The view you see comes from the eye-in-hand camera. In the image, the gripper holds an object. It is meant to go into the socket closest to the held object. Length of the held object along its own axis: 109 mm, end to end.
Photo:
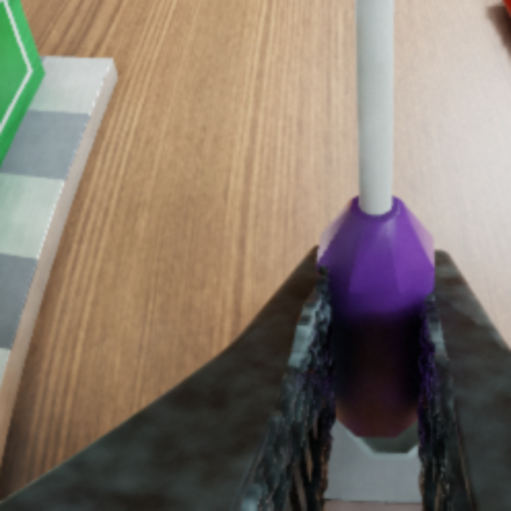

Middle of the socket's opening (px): [391, 418]
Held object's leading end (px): [377, 406]
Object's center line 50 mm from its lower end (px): [375, 178]
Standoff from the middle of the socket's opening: 31.5 mm
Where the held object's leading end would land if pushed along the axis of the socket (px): [370, 446]
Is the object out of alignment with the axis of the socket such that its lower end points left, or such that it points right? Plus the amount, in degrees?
Right, 3 deg
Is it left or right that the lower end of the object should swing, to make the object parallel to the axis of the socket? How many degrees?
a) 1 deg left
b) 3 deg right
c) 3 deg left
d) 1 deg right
c
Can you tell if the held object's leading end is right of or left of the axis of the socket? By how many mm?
Left, 4.5 mm
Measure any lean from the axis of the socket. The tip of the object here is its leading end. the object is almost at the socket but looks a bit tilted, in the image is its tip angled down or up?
its tip is angled down.
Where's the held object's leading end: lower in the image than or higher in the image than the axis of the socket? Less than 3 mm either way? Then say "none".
Lower
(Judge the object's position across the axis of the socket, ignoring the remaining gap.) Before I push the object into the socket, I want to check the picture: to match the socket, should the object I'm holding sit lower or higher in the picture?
higher
